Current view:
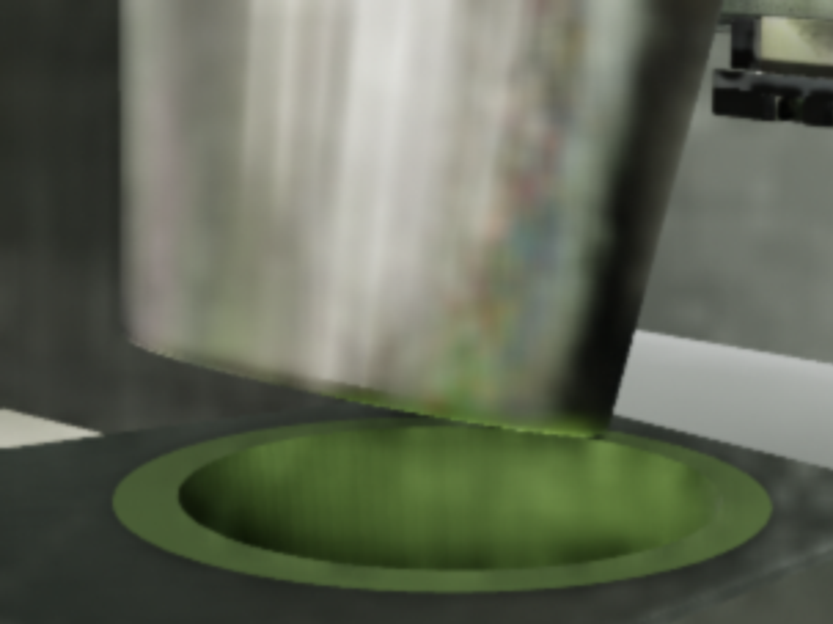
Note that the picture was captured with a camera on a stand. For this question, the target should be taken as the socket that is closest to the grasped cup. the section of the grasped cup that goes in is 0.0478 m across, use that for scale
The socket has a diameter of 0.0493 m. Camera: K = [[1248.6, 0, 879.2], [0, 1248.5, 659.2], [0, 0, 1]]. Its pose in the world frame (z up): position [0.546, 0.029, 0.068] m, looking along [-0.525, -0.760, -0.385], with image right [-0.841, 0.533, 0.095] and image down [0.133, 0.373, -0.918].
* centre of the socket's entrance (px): (466, 486)
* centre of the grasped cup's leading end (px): (381, 389)
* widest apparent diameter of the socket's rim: 543 px
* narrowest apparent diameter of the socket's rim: 143 px
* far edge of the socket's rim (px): (458, 427)
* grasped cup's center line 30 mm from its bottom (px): (425, 71)
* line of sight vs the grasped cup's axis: 86 degrees
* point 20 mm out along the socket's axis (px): (459, 273)
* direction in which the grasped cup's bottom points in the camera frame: [-0.22, 0.96, 0.19]
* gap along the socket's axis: 7.4 mm
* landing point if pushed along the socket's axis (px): (385, 462)

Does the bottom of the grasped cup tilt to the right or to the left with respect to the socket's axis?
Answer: left

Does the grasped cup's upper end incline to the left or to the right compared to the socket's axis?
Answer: right

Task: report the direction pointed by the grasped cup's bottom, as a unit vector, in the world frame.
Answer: [0.21, 0.09, -0.97]

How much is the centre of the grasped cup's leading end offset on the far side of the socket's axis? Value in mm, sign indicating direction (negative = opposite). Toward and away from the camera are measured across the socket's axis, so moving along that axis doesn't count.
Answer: 8.7

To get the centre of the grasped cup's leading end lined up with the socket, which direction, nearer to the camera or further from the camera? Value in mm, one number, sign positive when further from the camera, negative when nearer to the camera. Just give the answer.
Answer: -8.7

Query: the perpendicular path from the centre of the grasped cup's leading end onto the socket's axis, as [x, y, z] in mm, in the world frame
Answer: [-5.3, 10.2, 0.0]

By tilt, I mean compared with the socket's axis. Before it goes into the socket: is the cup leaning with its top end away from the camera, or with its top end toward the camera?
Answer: away

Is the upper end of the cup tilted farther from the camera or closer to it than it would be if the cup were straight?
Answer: farther

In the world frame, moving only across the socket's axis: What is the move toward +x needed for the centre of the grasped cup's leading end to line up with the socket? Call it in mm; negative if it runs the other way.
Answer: -5.3

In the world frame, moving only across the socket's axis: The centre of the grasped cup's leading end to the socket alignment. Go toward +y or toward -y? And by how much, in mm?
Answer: +y, 10.2 mm
